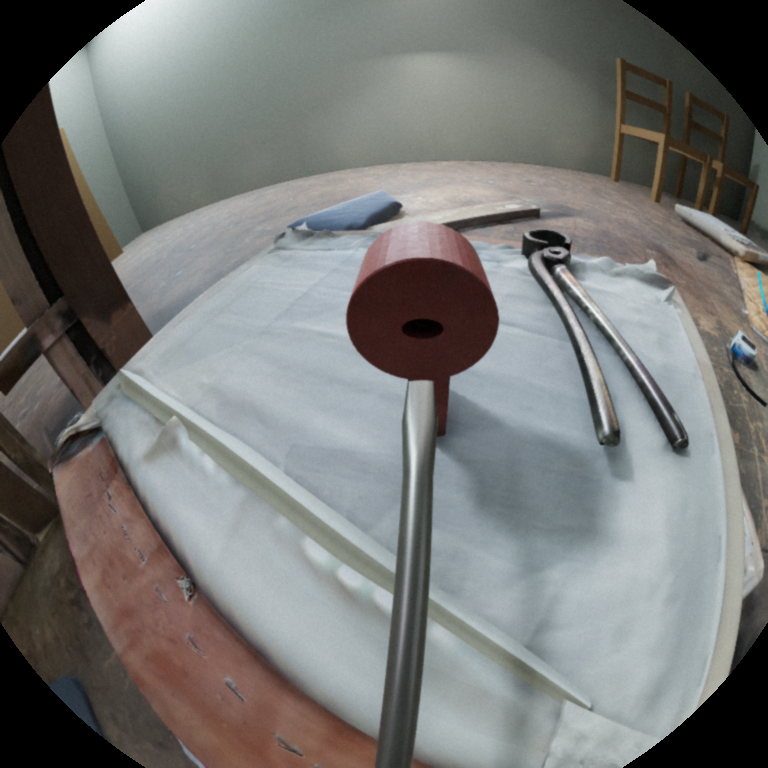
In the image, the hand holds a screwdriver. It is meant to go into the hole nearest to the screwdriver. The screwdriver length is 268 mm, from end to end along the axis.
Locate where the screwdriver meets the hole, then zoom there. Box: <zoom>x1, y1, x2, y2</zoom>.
<zoom>360, 260, 590, 490</zoom>
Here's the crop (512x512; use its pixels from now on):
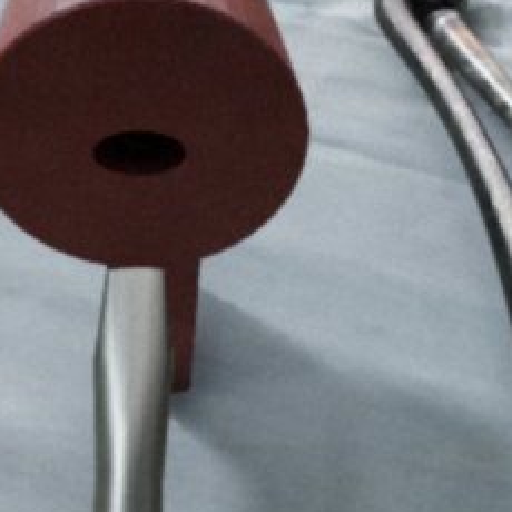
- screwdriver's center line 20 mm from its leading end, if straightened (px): [132, 400]
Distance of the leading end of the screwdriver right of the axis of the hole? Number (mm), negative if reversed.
-0.5
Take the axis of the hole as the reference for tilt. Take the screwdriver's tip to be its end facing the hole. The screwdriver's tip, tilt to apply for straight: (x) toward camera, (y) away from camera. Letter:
y
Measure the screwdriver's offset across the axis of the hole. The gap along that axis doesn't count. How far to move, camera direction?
5.7 mm toward the camera.
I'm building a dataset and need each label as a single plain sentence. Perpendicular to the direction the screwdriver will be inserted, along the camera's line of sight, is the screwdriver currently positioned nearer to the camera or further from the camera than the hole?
It is positioned further from the camera.
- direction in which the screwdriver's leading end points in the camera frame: [0.09, -0.77, 0.63]
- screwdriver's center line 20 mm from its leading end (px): [131, 403]
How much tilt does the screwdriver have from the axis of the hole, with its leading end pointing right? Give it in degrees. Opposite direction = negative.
0
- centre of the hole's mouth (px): [139, 153]
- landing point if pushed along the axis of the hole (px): [135, 183]
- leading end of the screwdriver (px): [135, 270]
